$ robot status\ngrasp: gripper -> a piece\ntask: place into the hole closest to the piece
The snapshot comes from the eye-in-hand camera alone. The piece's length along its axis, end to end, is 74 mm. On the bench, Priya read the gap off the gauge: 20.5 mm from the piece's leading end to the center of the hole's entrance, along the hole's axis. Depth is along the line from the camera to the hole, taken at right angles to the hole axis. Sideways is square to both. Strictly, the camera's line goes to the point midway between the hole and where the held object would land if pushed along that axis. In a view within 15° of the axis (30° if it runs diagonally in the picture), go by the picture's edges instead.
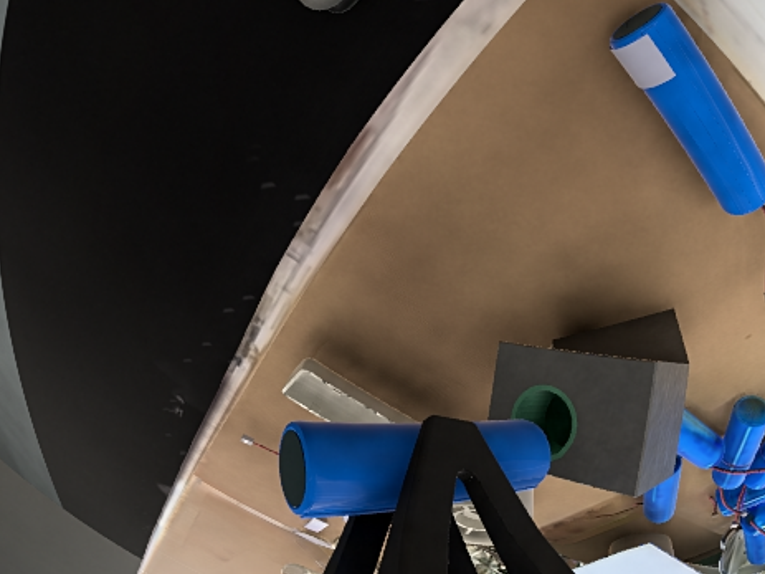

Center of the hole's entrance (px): (542, 423)
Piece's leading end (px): (526, 454)
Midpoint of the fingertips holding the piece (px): (425, 433)
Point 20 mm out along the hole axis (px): (510, 426)
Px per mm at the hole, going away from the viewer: 2.4
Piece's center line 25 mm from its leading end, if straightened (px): (475, 463)
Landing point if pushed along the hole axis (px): (559, 447)
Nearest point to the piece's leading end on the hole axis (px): (509, 427)
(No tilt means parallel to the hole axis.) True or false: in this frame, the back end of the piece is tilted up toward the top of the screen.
True
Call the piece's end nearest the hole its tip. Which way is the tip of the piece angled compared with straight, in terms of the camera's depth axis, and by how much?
Toward the camera, 11°
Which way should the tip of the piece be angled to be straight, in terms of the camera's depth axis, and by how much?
Away from the camera, 11°
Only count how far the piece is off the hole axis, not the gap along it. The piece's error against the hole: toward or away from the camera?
Toward
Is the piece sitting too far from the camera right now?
No
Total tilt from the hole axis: 11 deg
